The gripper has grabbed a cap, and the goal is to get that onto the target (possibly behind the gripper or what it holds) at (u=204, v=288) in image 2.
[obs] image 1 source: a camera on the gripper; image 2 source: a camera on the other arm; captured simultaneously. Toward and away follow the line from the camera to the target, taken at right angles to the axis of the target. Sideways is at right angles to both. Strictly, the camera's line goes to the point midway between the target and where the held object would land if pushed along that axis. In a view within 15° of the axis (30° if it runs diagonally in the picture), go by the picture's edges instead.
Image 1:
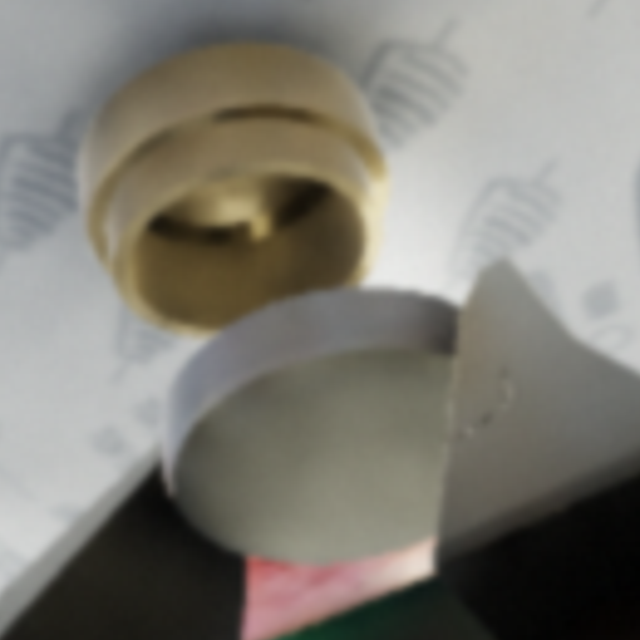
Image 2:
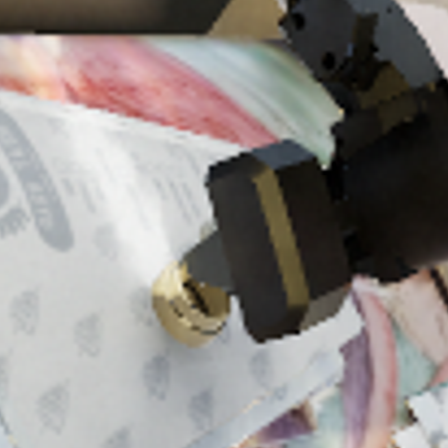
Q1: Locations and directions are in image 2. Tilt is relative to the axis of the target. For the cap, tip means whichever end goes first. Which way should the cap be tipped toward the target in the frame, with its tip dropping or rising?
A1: dropping
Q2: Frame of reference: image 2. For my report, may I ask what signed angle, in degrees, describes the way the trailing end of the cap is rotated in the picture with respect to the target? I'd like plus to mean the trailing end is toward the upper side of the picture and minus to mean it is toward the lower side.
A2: -6°
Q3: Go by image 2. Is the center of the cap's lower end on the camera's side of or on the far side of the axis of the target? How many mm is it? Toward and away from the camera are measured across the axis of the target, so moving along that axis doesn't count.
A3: 7.2 mm to the camera's side
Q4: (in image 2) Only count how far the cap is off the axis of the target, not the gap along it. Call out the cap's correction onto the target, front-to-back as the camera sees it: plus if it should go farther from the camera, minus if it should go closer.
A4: +7.2 mm
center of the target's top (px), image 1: [249, 256]
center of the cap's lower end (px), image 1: [339, 407]
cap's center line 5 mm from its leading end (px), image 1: [346, 443]
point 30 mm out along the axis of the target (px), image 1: [295, 464]
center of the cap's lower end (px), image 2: [230, 258]
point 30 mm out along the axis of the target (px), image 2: [242, 249]
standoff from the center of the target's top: 26.5 mm
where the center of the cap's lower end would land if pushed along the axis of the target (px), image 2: [196, 293]
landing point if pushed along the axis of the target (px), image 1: [293, 225]
